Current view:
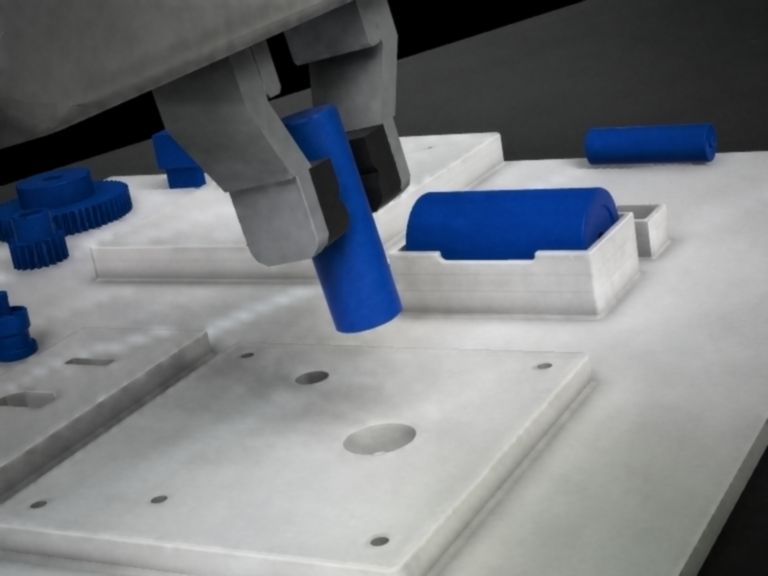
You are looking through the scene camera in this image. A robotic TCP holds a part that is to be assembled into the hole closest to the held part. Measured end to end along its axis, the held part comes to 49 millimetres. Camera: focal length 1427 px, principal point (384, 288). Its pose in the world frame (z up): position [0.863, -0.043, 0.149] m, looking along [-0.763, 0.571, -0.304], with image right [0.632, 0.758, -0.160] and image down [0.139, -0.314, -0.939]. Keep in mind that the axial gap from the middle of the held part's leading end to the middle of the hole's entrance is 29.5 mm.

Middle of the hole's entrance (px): (379, 437)
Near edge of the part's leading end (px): (371, 329)
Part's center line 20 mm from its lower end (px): (342, 238)
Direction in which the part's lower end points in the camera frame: [0.30, 0.92, 0.25]
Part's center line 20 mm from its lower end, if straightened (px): (355, 236)
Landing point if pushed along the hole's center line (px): (390, 437)
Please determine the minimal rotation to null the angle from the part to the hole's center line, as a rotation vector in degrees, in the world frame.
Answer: [-5, 7, 0]
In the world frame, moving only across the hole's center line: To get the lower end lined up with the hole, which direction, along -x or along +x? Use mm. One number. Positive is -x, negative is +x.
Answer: 2.3
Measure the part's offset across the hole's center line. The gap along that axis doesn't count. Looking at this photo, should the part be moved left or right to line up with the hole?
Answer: It should be moved left.
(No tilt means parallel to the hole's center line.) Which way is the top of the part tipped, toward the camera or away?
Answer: away
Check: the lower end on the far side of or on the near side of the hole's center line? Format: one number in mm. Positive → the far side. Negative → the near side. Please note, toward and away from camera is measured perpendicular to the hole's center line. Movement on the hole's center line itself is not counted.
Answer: -1.0
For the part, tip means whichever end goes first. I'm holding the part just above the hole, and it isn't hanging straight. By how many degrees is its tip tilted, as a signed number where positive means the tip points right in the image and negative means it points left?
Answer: 8°
